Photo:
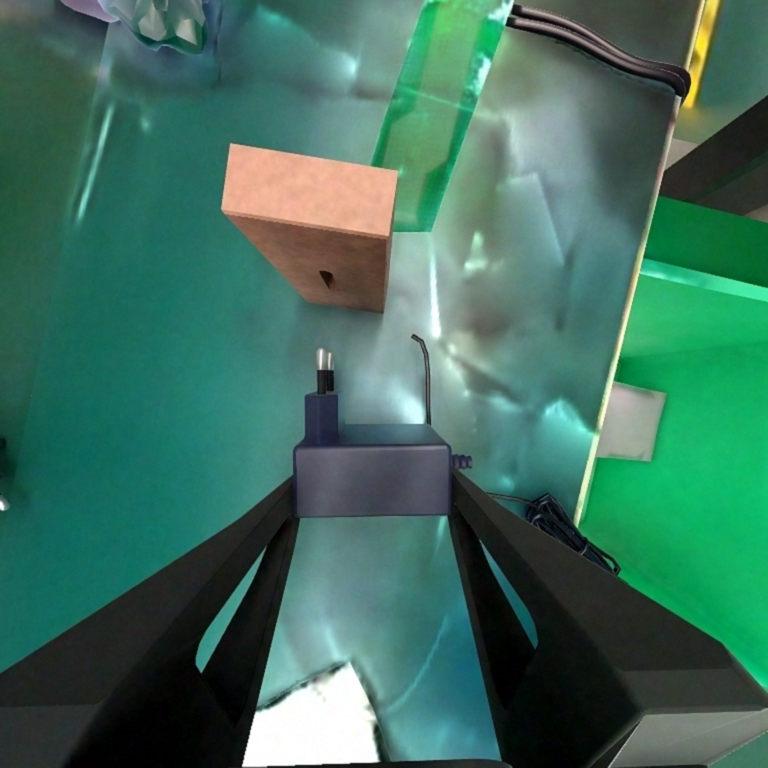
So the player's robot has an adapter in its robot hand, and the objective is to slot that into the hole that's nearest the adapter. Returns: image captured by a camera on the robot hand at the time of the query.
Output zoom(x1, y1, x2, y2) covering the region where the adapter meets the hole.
zoom(170, 230, 510, 570)
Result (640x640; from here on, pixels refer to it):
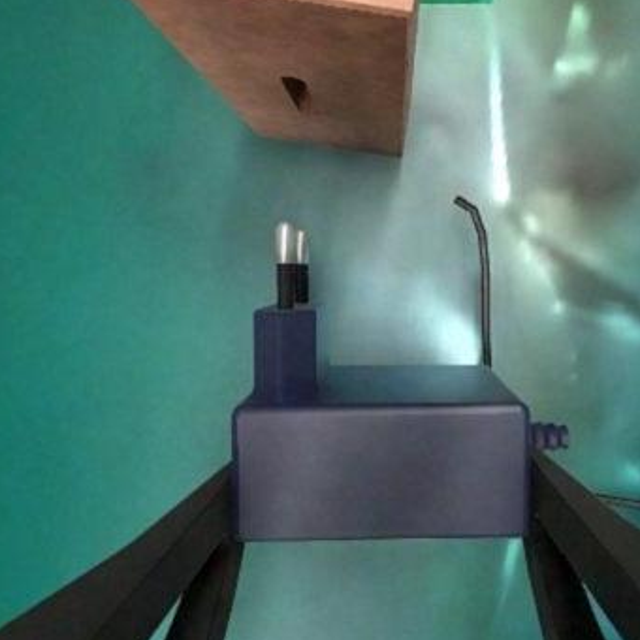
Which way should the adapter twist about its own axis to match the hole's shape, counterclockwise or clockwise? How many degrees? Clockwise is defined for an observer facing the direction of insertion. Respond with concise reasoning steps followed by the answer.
Across its leading end, its midline runs from (285, 225) to (301, 225)
Matched to the hole, that would run from (285, 225) to (301, 225)
So it's rolled about 0°
=> 0°
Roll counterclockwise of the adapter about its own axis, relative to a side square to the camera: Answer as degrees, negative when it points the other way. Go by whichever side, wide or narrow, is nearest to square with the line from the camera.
+11
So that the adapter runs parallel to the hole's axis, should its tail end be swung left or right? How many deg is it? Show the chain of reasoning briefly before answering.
Leading end at (293, 225)
50 mm back along its center line: (295, 435)
If it were straight, that would be at (263, 434)
The difference has a component of 32.5 px right
At about 4.29 px/mm, that's 32.5 / 4.29 = 7.6 mm
Its tail end leans asin(7.6 / 50) = 9° that way, so its leading end points left
=> 9° left
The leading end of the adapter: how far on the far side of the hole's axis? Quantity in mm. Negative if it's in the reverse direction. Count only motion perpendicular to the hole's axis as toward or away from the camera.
-1.9
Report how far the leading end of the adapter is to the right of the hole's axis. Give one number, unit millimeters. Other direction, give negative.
+2.4
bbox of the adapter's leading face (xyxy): [276, 221, 307, 229]
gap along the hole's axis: 30.3 mm
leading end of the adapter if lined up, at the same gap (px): (283, 224)
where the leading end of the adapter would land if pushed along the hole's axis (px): (311, 97)
